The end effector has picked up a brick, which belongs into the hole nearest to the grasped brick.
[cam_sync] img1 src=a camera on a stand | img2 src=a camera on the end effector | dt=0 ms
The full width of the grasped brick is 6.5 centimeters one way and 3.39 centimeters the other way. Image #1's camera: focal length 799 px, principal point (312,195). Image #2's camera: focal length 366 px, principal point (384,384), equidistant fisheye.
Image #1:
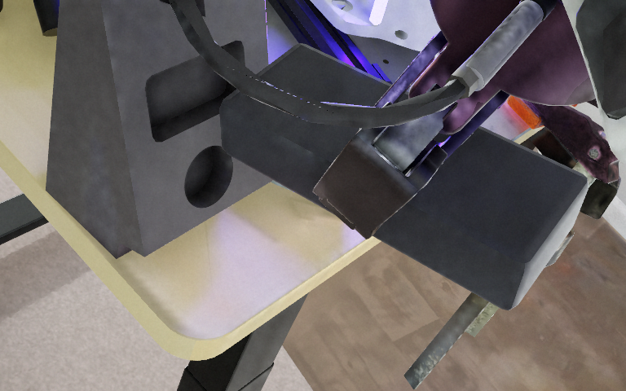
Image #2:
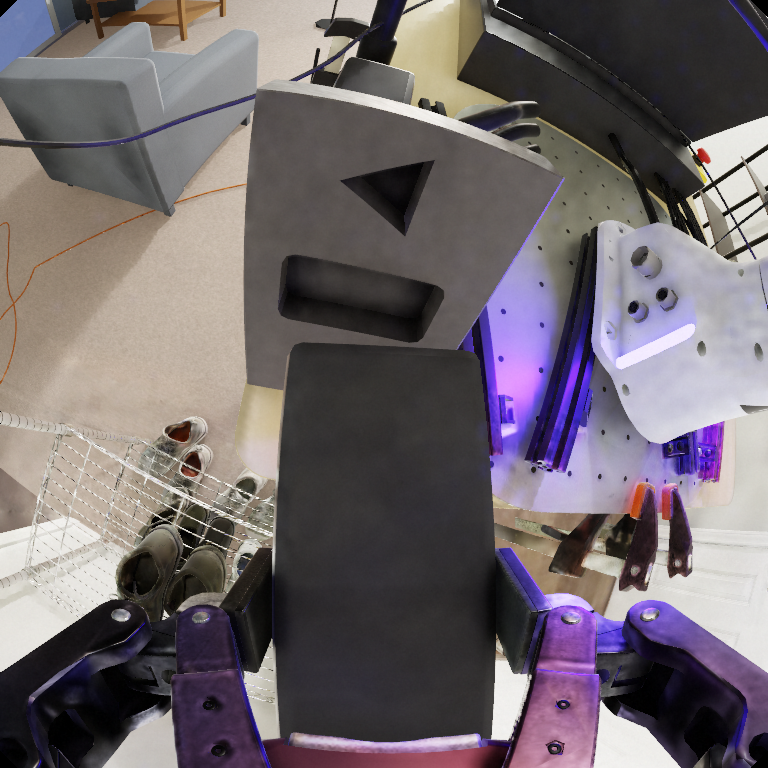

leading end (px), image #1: (259,94)
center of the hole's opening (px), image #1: (199,90)
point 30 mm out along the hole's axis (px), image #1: (240,105)
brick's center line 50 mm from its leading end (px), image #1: (340,136)
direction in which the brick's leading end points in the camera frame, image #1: [-0.80, -0.45, 0.39]
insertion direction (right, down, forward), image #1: [-0.76, -0.33, 0.56]
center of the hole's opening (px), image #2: (358,302)
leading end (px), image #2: (382,363)
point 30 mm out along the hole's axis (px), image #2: (352,356)
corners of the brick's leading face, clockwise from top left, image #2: (292,337), (477,347), (453,383), (300,377)
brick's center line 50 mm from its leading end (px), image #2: (382,504)
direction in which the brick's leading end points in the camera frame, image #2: [0.00, -0.92, 0.40]
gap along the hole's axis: 32.6 mm
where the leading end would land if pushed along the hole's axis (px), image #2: (384,302)
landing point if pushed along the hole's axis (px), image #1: (214,78)

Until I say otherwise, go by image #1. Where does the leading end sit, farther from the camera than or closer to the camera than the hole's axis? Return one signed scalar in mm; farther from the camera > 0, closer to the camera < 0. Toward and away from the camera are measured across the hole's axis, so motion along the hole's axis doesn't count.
7.4

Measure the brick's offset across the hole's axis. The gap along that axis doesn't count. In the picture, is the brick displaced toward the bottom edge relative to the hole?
No

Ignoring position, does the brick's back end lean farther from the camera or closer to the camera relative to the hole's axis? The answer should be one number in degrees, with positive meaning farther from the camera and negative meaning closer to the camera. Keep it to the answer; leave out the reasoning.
10

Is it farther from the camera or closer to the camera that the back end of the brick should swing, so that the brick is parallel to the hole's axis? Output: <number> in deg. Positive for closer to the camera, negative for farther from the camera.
10

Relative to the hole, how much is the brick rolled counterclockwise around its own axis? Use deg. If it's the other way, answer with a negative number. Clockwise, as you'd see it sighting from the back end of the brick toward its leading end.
9

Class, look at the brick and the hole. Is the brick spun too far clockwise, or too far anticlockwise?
anticlockwise

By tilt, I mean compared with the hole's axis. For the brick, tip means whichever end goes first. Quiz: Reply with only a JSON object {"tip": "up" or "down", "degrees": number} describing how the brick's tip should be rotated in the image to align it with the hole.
{"tip": "down", "degrees": 7}

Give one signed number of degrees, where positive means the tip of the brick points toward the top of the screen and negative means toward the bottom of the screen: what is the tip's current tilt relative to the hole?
7

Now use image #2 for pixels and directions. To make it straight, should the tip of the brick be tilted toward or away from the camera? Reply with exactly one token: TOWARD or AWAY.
AWAY

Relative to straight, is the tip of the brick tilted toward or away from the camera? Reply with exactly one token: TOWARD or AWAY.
TOWARD
